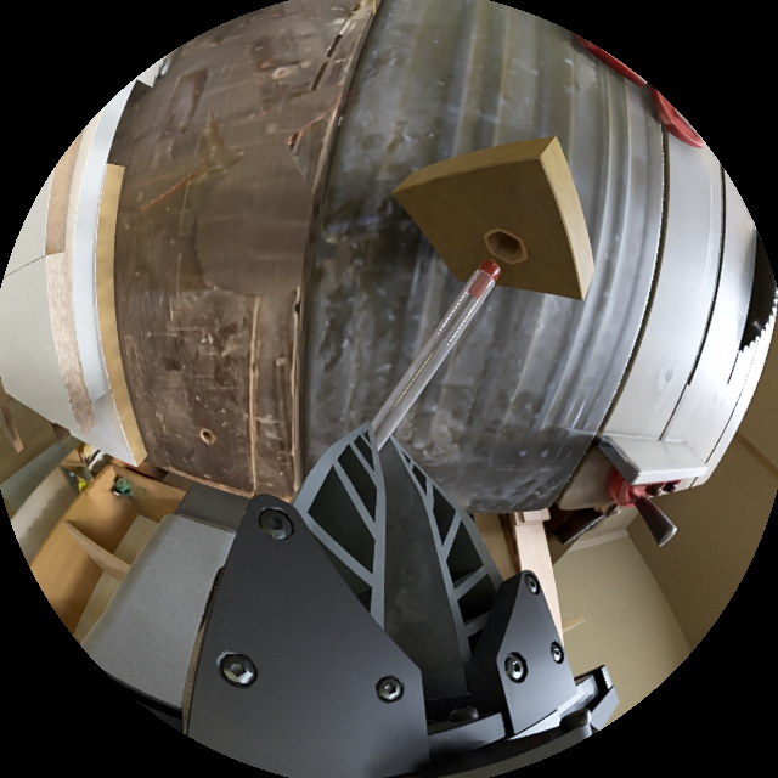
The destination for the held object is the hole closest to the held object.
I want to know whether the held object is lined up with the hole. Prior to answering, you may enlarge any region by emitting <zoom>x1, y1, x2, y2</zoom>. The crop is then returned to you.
<zoom>420, 190, 560, 330</zoom>
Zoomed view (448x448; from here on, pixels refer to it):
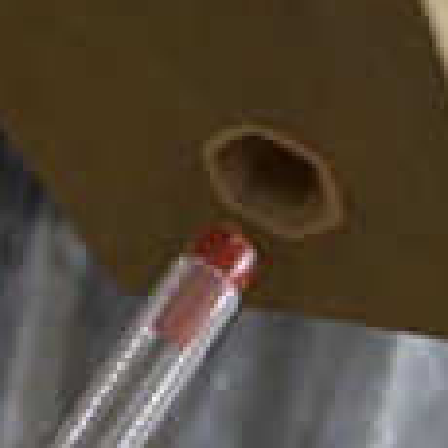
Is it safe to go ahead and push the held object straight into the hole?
Not yet. Tilt the held object's back end 12° toward the viewer, pivoting on its leading end. Shift the held object 2.3 mm toward the viewer. Then push it straight in.
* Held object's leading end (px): [233, 239]
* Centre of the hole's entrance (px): [271, 183]
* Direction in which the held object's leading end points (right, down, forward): [0.56, -0.81, -0.16]
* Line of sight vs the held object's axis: 66°
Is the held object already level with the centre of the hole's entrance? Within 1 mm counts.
No
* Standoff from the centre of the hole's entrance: 7.7 mm
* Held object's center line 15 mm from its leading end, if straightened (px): [168, 339]
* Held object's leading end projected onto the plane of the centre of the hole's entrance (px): [263, 193]
